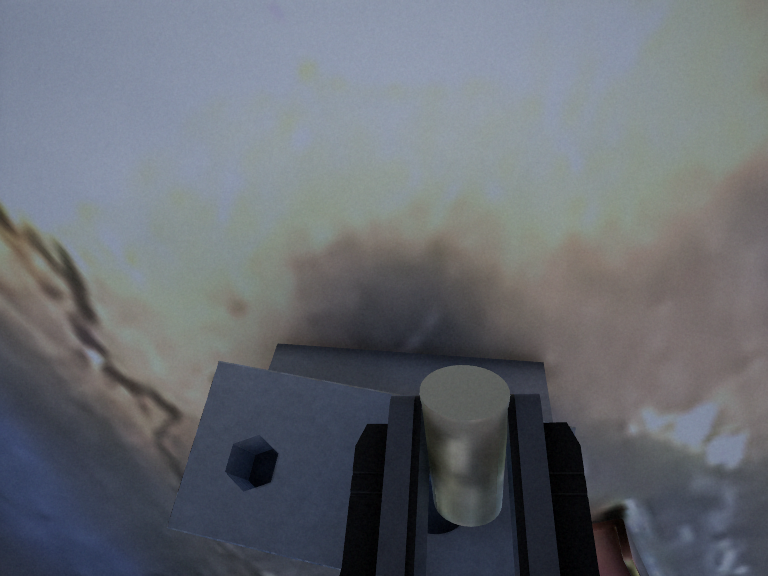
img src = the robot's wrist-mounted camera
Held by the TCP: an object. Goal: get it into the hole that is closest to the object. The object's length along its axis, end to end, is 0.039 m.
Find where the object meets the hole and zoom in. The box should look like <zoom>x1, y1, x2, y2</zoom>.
<zoom>320, 326, 570, 576</zoom>
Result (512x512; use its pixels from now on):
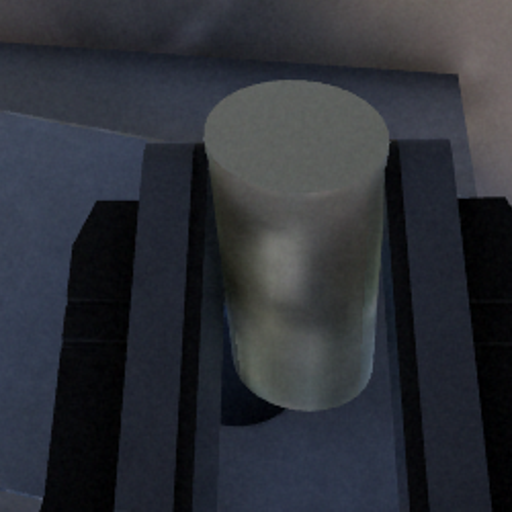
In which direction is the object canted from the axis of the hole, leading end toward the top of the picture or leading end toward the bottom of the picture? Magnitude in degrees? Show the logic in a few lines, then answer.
Leading end at [302, 360]
30 mm back along its center line: [298, 193]
If it were straight, that would be at [299, 334]
The difference has a component of 146.0 px toward the top of the picture
At about 10.33 px/mm, that's 146.0 / 10.33 = 14.1 mm
Its back end leans asin(14.1 / 30) = 28° that way, so its leading end points toward the bottom of the picture
So: down, 28°
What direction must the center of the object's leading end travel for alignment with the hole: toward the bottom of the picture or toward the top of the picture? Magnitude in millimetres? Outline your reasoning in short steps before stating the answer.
Leading end at [302, 360], hole at [232, 360]
Gap along the axis ≈ 36.2 mm
Pushed straight in, it lands at [304, 381]
Its miss has a component of 21.2 px toward the bottom of the picture
Scale that way ≈ 7.45 px/mm
Offset = 21.2 / 7.45 = 2.8 mm
So: up, 2.8 mm
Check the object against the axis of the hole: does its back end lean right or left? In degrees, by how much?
right, 1°
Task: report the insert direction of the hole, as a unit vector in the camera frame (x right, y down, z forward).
[0.12, 0.38, 0.92]
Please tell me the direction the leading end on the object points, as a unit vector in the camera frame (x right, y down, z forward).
[0.09, 0.77, 0.63]
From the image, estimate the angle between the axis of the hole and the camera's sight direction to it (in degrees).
5°
